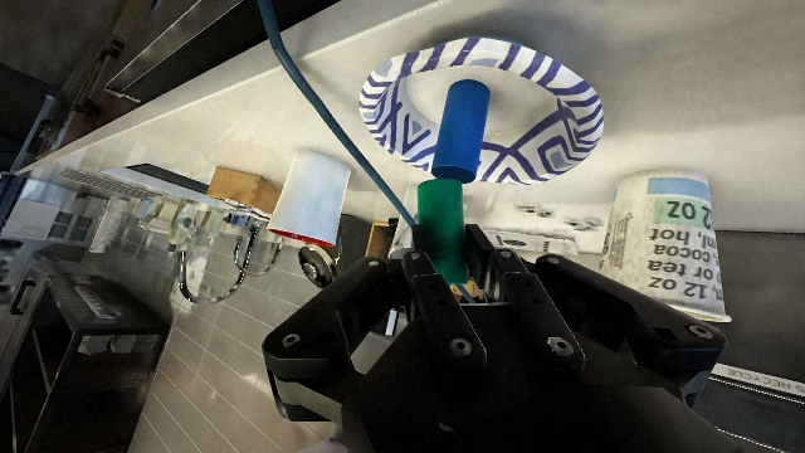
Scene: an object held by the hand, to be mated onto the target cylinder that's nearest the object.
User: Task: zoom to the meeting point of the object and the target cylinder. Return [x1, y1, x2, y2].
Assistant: [320, 90, 530, 300]
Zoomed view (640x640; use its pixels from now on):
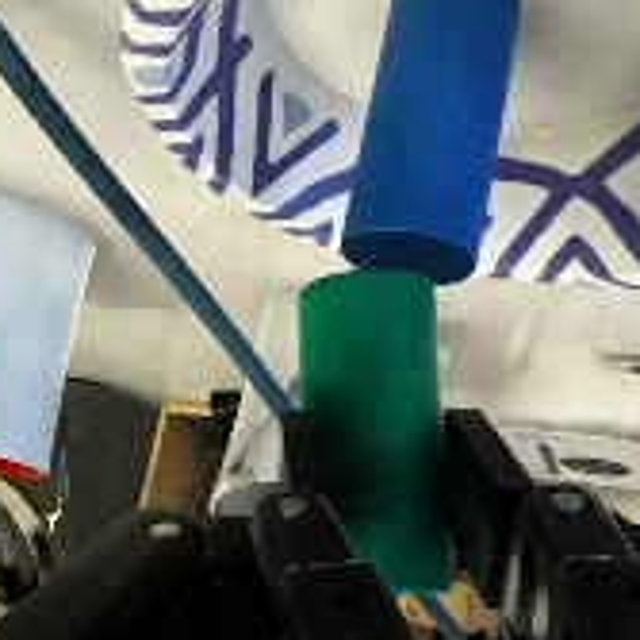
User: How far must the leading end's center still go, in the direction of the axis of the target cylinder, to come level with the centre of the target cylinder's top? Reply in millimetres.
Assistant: 10.1 mm
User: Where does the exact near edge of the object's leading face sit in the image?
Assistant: x=368, y=267
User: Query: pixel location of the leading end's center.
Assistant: x=364, y=292
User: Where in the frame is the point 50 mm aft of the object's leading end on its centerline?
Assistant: x=376, y=538
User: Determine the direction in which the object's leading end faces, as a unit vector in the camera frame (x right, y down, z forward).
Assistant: [-0.02, -0.98, 0.21]
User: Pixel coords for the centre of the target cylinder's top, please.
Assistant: x=406, y=261
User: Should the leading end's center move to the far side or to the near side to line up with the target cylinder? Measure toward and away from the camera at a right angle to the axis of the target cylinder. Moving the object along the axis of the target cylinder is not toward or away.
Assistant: Far side
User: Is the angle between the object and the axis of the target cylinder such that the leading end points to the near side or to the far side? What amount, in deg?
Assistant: 0 degrees
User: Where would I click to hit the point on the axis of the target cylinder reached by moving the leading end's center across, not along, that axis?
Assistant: x=397, y=306
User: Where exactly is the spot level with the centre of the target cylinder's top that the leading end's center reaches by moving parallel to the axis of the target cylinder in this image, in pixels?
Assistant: x=374, y=247
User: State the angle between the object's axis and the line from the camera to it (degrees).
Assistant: 71 degrees
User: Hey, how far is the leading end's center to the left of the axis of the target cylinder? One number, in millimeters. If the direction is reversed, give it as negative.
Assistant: 7.2
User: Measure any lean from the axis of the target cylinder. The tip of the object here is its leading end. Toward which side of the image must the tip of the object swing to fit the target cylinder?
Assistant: Right
